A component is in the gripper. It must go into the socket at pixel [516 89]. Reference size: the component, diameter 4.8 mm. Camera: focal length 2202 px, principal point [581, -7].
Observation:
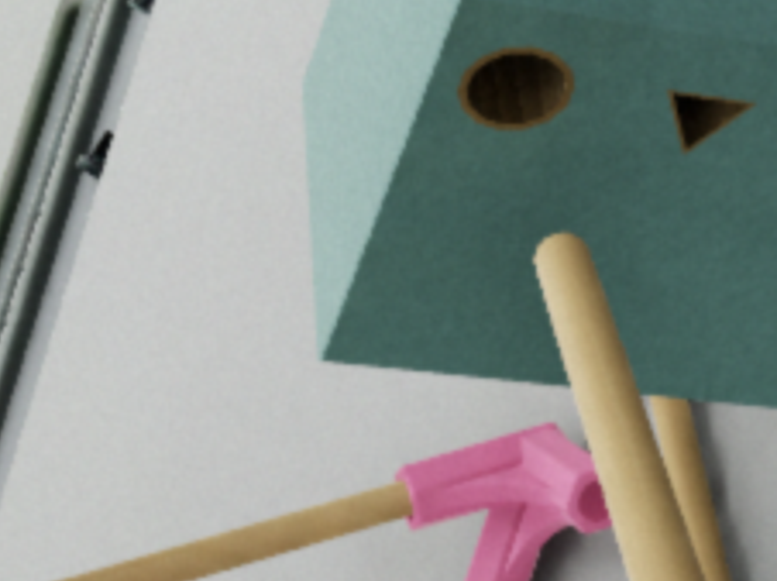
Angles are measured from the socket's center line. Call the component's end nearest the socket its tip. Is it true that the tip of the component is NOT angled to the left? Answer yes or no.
no
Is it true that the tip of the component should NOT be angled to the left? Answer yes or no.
yes
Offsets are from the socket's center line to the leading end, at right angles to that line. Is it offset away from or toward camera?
Away
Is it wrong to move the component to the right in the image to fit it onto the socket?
Yes
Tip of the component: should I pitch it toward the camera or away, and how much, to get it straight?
Toward, 20°
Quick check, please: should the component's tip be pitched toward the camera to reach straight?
Yes
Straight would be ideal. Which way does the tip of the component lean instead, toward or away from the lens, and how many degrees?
Away from the lens, 20°
